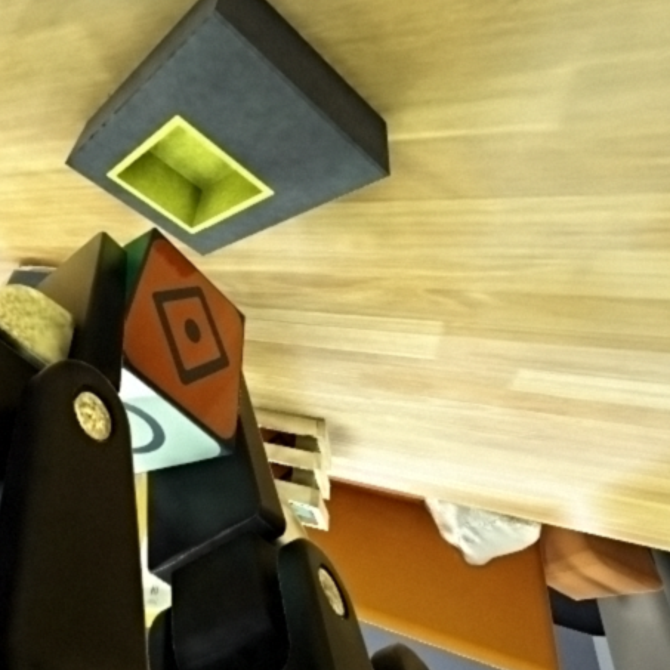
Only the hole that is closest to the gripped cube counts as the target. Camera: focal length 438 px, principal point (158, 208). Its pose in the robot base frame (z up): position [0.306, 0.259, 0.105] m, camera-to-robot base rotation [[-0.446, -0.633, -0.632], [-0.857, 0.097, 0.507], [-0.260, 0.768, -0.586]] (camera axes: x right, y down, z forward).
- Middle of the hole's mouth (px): (186, 183)
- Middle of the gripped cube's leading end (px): (152, 298)
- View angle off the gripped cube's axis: 49.3°
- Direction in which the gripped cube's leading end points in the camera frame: [0.21, -0.58, 0.79]
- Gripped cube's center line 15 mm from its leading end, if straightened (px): (132, 364)
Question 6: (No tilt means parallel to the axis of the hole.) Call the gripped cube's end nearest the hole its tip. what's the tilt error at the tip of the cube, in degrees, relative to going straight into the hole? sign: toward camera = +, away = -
-16.1°
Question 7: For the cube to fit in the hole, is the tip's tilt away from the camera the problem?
Yes
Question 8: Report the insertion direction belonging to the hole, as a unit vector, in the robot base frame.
[0.00, 0.00, -1.00]
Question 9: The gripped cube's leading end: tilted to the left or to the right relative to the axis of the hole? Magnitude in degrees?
0.3° left
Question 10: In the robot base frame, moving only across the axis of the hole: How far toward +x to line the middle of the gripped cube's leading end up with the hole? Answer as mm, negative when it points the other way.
-8
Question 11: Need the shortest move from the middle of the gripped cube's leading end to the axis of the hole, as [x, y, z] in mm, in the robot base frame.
[-8.3, 6.2, 0.0]
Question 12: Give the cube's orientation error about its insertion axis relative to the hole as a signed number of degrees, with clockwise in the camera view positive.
6.4°
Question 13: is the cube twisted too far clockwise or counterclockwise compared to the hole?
clockwise
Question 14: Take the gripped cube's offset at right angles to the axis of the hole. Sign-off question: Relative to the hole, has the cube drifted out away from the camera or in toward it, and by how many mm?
In toward the camera, 10 mm
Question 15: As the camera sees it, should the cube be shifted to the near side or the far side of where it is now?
the far side
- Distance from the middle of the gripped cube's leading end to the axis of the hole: 10 mm
